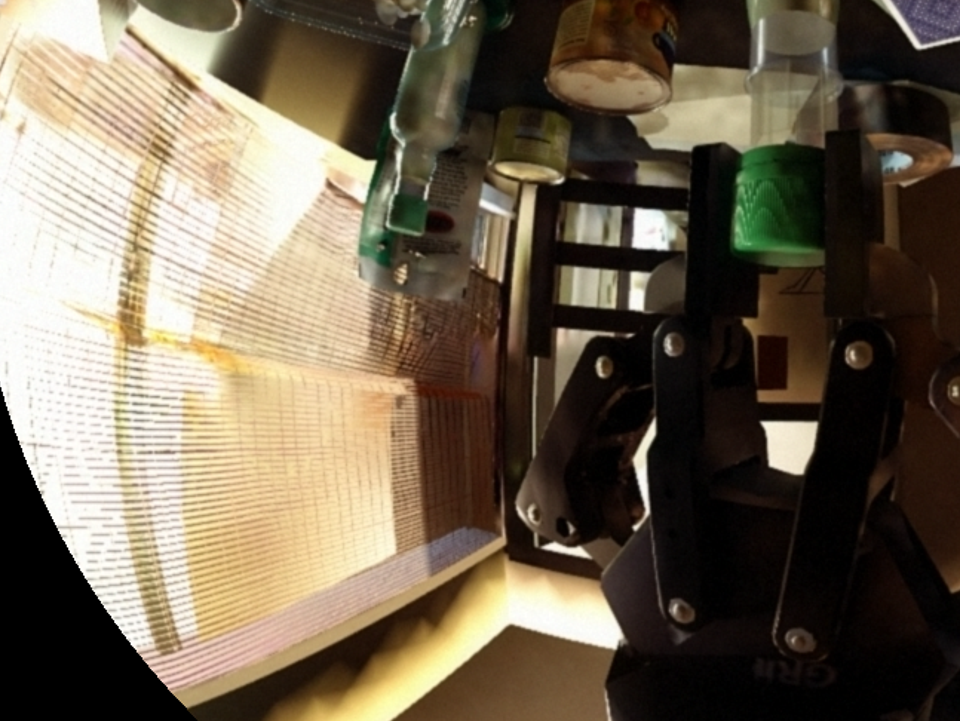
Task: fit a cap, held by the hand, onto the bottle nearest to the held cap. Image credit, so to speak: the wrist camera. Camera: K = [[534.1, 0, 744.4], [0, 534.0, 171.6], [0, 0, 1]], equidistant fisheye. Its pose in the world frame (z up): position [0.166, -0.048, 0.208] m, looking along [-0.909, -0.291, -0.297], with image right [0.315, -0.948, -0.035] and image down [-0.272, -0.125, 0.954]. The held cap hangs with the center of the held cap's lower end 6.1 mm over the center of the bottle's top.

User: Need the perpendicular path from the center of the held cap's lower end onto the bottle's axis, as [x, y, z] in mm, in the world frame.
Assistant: [-2.6, -1.6, 0.0]

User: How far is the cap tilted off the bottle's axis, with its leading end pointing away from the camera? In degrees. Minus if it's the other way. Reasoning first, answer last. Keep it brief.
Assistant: Leading end at (791, 165)
20 mm back along its center line: (788, 253)
If it were straight, that would be at (790, 253)
The difference has a component of 0.7 px toward the camera
At about 0.7 px/mm, that's 0.7 / 0.7 = 1.0 mm
Its rear end leans asin(1.0 / 20) = 3° that way, so its leading end points away from the camera
Answer: 3

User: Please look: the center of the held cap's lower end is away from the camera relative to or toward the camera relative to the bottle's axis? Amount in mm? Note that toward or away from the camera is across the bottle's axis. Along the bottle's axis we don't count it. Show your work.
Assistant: Leading end at (791, 165), bottle at (794, 144)
Gap along the axis ≈ 6.1 mm
Pushed straight on, it lands at (792, 139)
Its miss has a component of 4.6 px toward the camera
Scale that way ≈ 1.53 px/mm
Offset = 4.6 / 1.53 = 3.0 mm
Answer: Toward, 3.0 mm

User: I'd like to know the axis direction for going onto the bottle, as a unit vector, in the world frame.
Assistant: [0.00, 0.00, -1.00]

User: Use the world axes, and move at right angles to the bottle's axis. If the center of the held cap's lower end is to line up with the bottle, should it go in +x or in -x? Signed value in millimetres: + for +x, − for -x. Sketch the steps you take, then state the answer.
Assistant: Move right ≈ 0.5 mm, along [0.39, -0.92, 0.00]
Move away from the camera ≈ 3.0 mm, along [-0.92, -0.39, 0.00]
x: 0.5 × 0.39 + 3.0 × -0.92 = -2.6 mm
Answer: -2.6

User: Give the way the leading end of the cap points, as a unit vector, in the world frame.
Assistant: [-0.03, -0.04, -1.00]

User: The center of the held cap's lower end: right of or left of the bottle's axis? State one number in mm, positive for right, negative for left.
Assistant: -0.5

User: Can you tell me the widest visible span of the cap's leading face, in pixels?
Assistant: 111 px

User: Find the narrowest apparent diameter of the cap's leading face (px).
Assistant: 40 px

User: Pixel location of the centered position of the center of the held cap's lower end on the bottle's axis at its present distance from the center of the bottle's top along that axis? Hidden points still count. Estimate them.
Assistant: (794, 169)

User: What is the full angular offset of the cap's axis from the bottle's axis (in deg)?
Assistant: 3°
